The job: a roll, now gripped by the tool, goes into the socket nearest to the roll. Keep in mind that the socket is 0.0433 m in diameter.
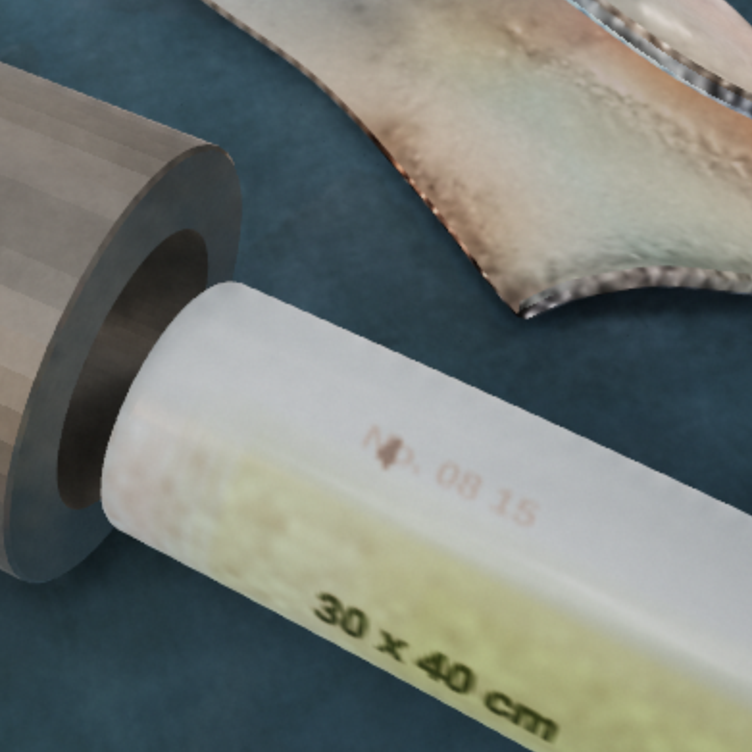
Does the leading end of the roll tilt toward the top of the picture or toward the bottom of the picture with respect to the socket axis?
up
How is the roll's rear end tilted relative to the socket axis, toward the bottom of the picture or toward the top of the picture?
down
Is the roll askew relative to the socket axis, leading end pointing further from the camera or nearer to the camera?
further
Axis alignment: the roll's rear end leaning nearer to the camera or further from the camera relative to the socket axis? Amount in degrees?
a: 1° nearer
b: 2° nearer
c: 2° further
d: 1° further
b
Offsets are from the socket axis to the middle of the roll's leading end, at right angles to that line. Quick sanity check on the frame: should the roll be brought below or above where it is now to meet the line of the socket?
Above
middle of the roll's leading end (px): (170, 401)
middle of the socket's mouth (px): (137, 371)
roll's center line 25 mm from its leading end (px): (326, 481)
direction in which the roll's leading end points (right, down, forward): [-0.85, -0.43, 0.30]
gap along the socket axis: 6.4 mm
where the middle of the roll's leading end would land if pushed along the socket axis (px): (130, 383)
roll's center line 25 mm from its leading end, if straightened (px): (331, 474)
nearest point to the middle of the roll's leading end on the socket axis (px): (176, 389)
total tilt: 3°
